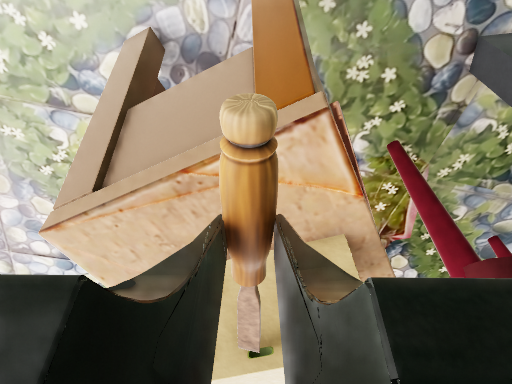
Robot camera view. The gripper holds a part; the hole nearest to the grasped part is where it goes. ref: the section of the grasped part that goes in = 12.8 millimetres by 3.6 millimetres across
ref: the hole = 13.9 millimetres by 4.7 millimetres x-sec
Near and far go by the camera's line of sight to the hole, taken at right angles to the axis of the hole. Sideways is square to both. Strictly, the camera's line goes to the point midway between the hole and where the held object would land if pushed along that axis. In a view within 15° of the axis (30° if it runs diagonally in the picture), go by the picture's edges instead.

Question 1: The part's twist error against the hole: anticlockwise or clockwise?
The twist error is clockwise.
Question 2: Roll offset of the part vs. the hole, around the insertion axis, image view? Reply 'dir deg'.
cw 16.7
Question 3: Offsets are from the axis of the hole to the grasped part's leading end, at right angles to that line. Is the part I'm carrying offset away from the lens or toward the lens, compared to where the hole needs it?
It's offset away from the lens.
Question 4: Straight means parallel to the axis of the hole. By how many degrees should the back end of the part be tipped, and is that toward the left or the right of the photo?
14.0°, toward the left.
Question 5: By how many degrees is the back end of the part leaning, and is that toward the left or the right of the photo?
14.0°, toward the right.
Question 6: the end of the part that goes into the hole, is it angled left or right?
left
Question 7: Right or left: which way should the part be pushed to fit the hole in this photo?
It should be pushed to the right.
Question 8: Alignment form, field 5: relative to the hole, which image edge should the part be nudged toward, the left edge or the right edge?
Right edge
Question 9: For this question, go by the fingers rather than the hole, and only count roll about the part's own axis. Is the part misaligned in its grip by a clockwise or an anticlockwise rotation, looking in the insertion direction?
Clockwise
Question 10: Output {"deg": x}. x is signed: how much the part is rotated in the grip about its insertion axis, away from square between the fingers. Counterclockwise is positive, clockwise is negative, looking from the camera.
{"deg": -12.3}
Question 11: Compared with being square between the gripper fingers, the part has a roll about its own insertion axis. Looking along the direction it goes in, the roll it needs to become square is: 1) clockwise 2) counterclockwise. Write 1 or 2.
2
